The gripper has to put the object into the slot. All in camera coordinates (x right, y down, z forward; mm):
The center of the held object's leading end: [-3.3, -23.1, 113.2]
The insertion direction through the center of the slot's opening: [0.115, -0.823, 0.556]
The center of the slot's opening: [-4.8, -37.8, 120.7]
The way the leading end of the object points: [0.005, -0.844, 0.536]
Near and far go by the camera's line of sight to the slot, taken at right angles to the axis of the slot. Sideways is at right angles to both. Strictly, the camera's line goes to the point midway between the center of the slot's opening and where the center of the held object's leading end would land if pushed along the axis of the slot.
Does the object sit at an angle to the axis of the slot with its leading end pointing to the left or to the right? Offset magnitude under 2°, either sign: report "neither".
Left
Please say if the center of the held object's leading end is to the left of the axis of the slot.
No
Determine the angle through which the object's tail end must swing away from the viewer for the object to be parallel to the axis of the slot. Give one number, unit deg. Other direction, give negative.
-1
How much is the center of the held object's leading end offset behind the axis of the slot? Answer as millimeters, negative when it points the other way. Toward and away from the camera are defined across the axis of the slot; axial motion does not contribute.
1
